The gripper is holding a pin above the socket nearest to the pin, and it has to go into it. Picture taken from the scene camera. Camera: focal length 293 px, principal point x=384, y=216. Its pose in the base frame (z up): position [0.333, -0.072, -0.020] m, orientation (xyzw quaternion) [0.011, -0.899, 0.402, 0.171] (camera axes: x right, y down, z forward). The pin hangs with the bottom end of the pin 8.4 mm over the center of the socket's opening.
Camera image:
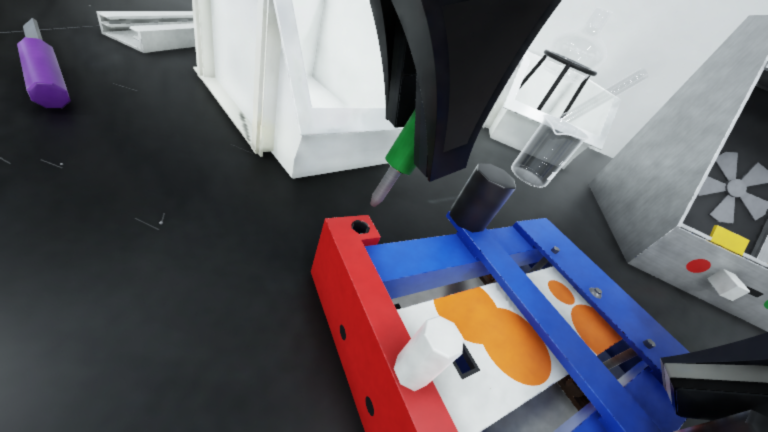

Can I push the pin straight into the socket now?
No. Swing the pin's tail end 11 degrees left and 10 degrees towards the camera, pivoting on its bottom. Move the pin 1.6 mm left and 8.9 mm towards the camera. Then push it straight in.
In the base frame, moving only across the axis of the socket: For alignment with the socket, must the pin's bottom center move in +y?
Yes
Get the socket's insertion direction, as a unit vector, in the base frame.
[0.00, 0.00, -1.00]
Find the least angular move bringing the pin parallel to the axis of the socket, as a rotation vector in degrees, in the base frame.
[-6, 13, 0]
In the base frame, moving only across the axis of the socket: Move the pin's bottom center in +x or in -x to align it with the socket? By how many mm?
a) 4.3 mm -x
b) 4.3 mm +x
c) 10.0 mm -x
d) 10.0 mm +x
b
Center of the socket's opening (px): x=360, y=226
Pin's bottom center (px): x=372, y=205
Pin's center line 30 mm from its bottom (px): x=405, y=155
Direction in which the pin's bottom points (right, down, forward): [-0.51, 0.73, 0.45]
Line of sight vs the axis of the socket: 48 degrees
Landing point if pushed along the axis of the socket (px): x=367, y=217
